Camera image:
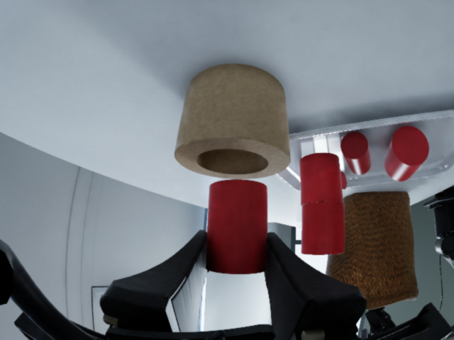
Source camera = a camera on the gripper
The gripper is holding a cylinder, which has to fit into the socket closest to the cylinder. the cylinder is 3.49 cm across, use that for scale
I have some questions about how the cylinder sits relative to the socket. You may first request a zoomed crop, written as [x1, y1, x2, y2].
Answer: [170, 110, 360, 300]
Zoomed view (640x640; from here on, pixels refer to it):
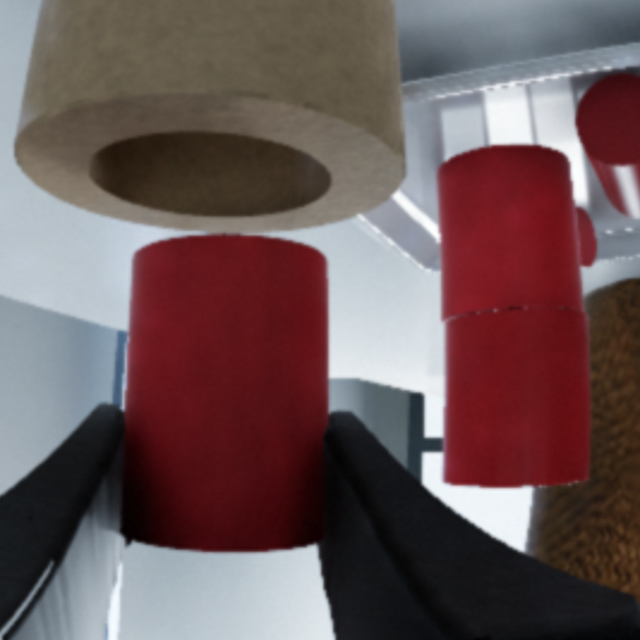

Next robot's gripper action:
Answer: Move the cylinder 4 mm left and 13 mm to the near side. Then slide it straight in.

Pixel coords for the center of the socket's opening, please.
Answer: x=209, y=181

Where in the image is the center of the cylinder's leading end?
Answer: x=229, y=261

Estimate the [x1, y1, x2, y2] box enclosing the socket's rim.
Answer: [87, 131, 331, 217]

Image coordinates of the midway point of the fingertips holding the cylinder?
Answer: x=224, y=455

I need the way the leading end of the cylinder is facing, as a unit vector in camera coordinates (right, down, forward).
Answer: [0.03, -0.94, 0.33]

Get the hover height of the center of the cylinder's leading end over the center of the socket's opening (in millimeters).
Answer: 10 mm

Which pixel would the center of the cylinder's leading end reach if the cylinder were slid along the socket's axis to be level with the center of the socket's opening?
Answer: x=232, y=206

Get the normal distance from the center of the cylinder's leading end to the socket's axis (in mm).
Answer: 14 mm
